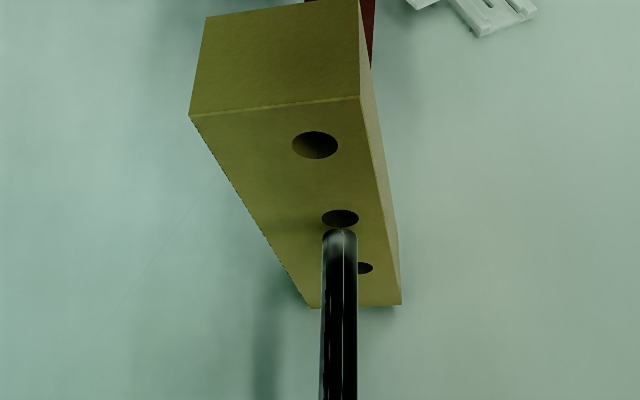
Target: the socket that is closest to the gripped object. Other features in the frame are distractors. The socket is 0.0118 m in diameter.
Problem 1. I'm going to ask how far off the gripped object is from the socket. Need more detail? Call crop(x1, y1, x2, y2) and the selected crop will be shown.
crop(270, 150, 440, 320)
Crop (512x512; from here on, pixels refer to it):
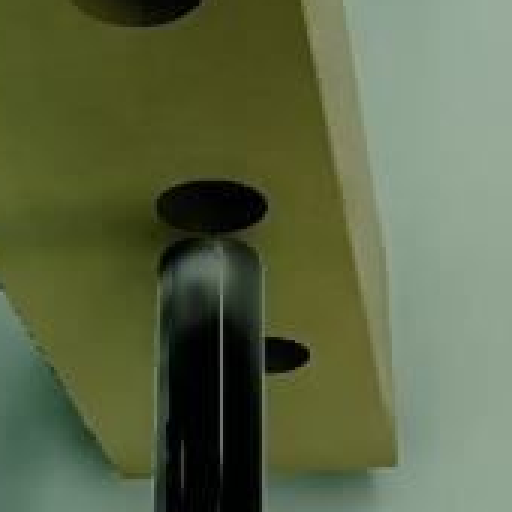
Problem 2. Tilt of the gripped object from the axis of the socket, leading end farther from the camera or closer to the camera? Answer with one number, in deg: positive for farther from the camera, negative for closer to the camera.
-5
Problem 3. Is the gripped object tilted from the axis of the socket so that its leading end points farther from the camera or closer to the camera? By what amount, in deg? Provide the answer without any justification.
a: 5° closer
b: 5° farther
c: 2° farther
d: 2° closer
a
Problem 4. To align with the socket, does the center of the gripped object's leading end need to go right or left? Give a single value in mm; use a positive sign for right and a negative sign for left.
0
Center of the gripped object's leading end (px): (210, 250)
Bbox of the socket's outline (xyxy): [154, 179, 267, 233]
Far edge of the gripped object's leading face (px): (210, 268)
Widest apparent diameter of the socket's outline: 113 px
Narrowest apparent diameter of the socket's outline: 54 px
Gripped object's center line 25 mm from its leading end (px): (207, 487)
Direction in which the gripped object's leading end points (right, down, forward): [0.03, -0.90, 0.43]
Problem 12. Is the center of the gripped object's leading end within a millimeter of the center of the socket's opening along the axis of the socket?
No
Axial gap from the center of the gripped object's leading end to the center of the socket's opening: 4 mm
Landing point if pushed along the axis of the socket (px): (211, 215)
